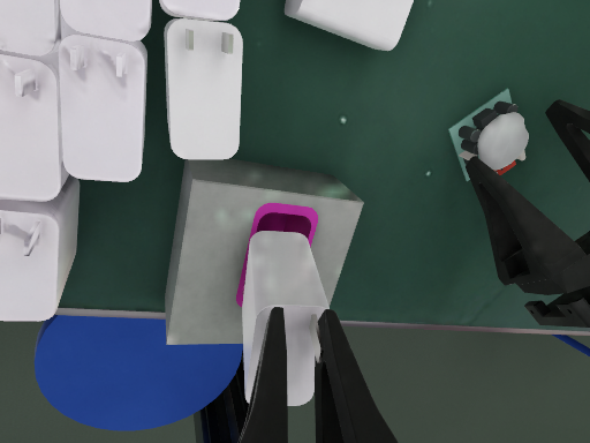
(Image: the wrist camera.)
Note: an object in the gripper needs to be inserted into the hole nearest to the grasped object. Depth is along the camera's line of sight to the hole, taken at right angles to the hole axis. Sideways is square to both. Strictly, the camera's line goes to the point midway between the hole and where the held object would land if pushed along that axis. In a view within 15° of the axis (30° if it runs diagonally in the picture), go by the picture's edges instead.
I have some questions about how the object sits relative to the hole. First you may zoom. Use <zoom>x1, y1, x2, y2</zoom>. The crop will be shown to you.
<zoom>140, 153, 430, 443</zoom>
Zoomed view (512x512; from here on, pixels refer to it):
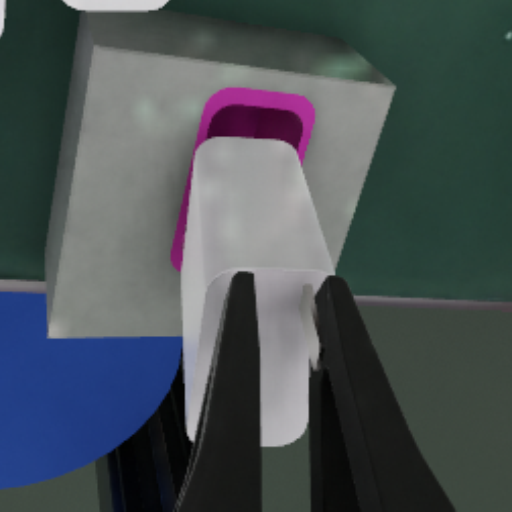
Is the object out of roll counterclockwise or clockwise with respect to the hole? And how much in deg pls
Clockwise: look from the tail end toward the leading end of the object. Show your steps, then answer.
Across its leading end, its midline runs from (187, 217) to (286, 221)
Matched to the hole, that would run from (188, 212) to (285, 226)
So it's rolled about 6° counterclockwise
Final answer: 6 degrees counterclockwise
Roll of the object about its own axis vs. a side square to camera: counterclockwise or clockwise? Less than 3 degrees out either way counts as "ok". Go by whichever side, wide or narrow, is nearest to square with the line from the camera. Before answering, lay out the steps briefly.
Across its leading end, its midline runs from (187, 217) to (286, 221)
Square to the camera, that would run from (187, 227) to (286, 211)
So it's rolled about 14° clockwise
Final answer: clockwise
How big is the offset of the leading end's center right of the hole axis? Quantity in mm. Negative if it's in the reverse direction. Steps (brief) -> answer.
Leading end at (237, 219), hole at (241, 188)
Gap along the axis ≈ 14.1 mm
Pushed straight in, it lands at (225, 192)
Its miss has a component of 16.7 px left
Scale that way ≈ 3.49 px/mm
Offset = 16.7 / 3.49 = 4.8 mm
Final answer: -4.8
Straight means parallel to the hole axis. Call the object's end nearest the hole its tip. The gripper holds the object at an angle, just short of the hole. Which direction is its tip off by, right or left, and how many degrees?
Right, 9 degrees
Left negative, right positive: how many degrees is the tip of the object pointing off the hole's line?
9°
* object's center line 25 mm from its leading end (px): (247, 281)
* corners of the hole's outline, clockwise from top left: (214, 101), (308, 112), (265, 263), (177, 261)
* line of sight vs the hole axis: 35 degrees
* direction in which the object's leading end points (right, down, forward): [-0.14, -0.47, 0.87]
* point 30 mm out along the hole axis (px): (272, 249)
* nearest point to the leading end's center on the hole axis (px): (255, 214)
